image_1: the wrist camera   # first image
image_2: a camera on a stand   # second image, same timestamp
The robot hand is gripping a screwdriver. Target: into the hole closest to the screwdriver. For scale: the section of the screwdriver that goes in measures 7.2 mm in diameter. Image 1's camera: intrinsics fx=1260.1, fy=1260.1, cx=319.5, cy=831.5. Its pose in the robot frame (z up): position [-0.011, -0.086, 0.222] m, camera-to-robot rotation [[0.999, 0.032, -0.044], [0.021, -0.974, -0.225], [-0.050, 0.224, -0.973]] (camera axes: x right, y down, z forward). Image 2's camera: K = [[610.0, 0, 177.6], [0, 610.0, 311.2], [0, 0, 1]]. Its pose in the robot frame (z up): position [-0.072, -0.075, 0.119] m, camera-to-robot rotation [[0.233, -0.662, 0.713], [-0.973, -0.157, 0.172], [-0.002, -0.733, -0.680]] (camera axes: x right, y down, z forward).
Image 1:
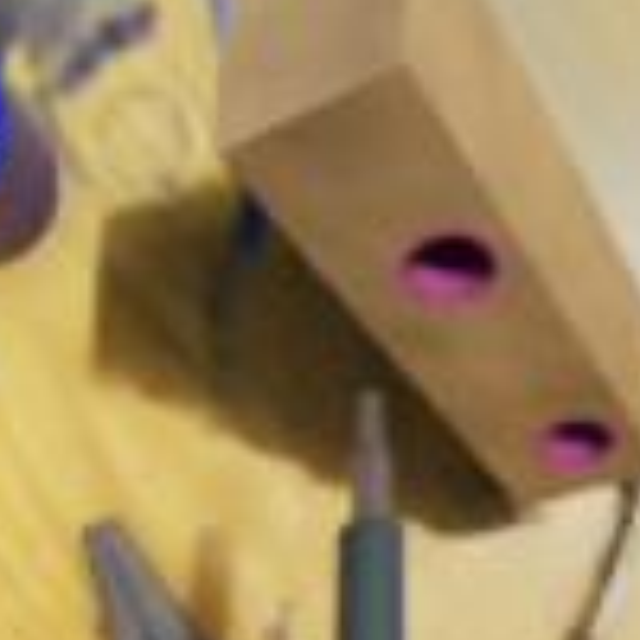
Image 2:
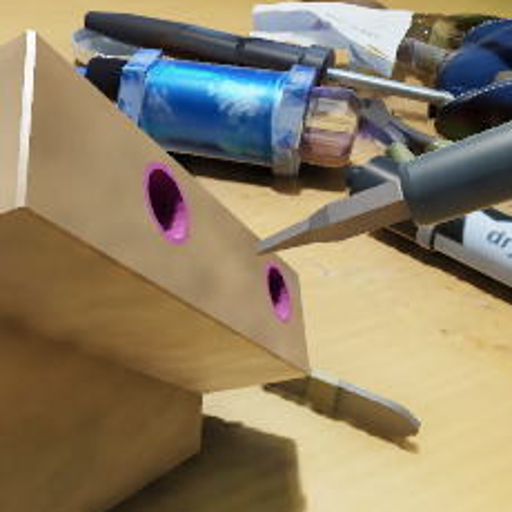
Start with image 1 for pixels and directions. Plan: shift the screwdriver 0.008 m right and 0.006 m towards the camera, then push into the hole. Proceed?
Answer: Yes. It's already straight, so go ahead.
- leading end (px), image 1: (371, 393)
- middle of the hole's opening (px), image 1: (450, 268)
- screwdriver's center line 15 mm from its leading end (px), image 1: (370, 511)
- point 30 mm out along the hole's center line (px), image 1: (445, 515)
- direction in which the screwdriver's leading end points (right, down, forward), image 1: [0.02, -0.95, 0.31]
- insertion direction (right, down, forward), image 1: [0.04, -0.96, 0.27]
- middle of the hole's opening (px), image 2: (168, 203)
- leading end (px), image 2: (257, 248)
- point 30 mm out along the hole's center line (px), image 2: (400, 119)
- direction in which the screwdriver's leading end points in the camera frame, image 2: [-0.84, 0.26, 0.48]
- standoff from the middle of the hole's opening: 0.012 m
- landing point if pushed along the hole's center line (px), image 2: (174, 273)
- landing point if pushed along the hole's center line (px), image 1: (375, 303)
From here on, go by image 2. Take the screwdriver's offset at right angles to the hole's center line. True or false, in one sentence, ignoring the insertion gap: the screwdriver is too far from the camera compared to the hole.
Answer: False, it is not too far from the camera.
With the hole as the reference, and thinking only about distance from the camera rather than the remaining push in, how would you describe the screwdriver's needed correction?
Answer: Further from the camera
